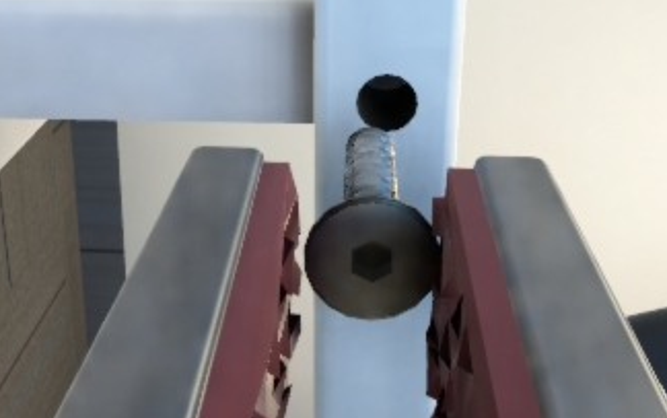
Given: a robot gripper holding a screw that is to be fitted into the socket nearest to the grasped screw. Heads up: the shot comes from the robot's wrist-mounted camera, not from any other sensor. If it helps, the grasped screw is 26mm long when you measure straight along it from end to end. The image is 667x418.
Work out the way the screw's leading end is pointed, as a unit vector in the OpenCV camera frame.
[0.02, -0.33, 0.94]
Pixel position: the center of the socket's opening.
(386,103)
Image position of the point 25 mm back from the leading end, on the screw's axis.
(371,257)
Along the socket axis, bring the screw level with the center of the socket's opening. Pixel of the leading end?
(370,129)
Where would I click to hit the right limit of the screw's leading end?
(393,147)
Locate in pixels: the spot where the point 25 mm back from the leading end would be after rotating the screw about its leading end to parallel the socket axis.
(367,277)
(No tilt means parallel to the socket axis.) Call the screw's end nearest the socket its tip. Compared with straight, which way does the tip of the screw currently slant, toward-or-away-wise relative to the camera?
Away from the camera
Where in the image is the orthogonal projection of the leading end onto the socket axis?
(387,120)
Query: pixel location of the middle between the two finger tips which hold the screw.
(364,258)
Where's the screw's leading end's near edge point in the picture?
(369,124)
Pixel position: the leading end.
(369,147)
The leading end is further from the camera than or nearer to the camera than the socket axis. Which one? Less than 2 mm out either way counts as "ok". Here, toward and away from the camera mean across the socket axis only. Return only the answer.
further
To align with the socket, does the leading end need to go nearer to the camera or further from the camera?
nearer
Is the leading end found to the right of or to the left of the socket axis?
left
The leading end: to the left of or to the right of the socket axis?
left
